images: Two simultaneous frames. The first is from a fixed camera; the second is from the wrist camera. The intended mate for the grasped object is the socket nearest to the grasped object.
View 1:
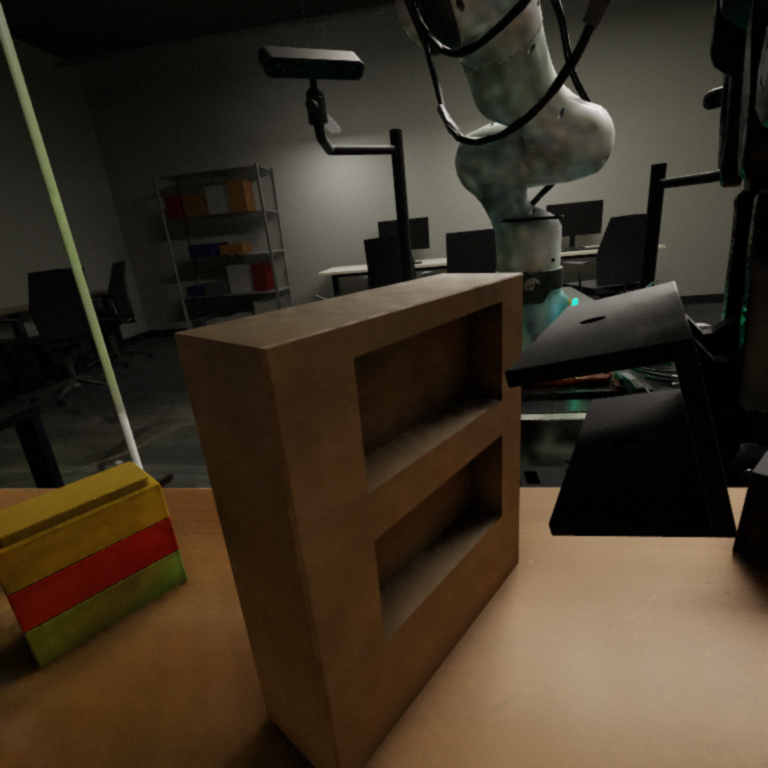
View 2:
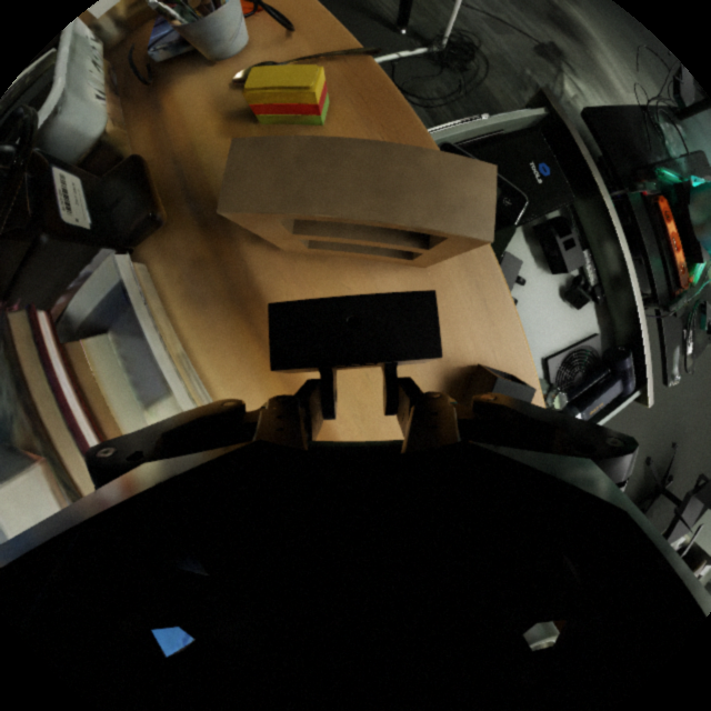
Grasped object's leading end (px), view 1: [560, 394]
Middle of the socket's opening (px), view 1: [445, 383]
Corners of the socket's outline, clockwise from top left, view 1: [352, 355], [502, 301], [502, 400], [368, 493]
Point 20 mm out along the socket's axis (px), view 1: [502, 393]
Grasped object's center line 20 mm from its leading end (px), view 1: [645, 380]
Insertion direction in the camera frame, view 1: [-0.75, -0.15, 0.64]
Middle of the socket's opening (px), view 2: [360, 233]
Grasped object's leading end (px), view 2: [351, 305]
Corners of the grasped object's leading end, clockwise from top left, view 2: [266, 302], [435, 289], [419, 309], [285, 319]
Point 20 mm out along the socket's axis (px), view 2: [356, 271]
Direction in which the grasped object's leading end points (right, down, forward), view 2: [-0.08, -0.99, 0.09]
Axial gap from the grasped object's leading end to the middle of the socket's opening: 37.0 mm
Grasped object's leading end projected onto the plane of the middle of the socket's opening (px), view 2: [360, 232]
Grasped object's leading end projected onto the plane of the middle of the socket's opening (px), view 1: [444, 375]
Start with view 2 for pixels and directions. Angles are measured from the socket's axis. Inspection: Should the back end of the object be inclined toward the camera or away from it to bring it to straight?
The back end should be inclined 17° away from the camera.
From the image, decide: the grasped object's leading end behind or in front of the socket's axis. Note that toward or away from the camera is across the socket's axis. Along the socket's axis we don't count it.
In front
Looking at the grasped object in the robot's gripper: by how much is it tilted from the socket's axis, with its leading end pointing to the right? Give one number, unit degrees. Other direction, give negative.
-11
